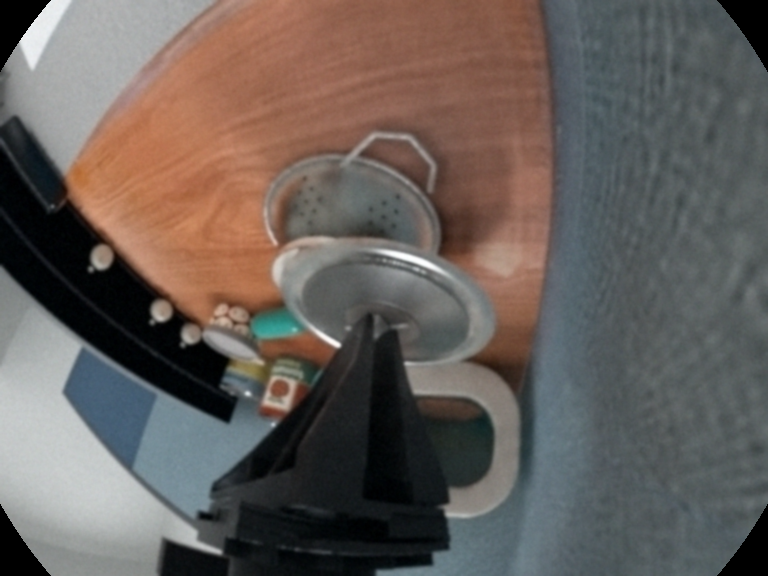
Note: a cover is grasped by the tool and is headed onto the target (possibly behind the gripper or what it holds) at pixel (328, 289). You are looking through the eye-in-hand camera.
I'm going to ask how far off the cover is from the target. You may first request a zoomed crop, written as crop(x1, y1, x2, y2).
crop(220, 126, 670, 576)
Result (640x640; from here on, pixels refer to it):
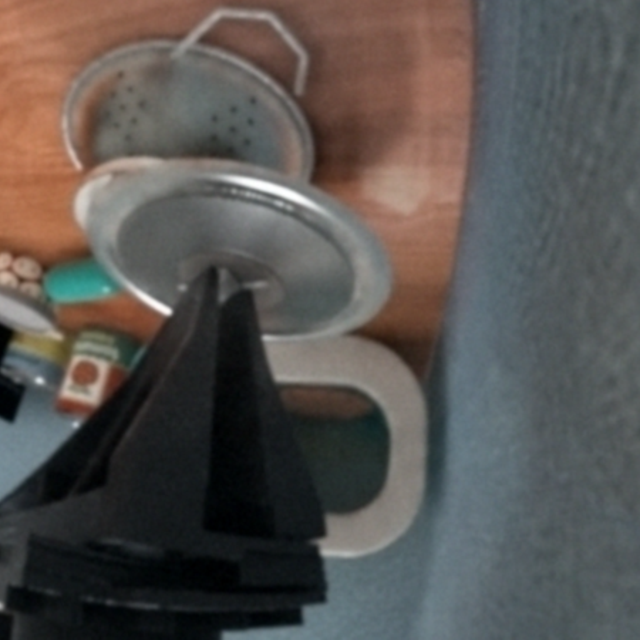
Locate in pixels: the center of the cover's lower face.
[233, 273]
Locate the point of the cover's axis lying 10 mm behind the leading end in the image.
[226, 299]
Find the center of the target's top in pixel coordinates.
[153, 232]
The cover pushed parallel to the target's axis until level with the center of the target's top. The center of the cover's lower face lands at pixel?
[238, 246]
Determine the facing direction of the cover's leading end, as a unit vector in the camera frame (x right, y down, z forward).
[0.21, -0.79, 0.58]
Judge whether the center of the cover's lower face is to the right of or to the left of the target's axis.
right
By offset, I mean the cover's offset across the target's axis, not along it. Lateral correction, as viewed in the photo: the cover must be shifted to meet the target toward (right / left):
Left
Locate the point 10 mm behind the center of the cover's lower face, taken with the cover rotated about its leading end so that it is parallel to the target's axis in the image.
[227, 299]
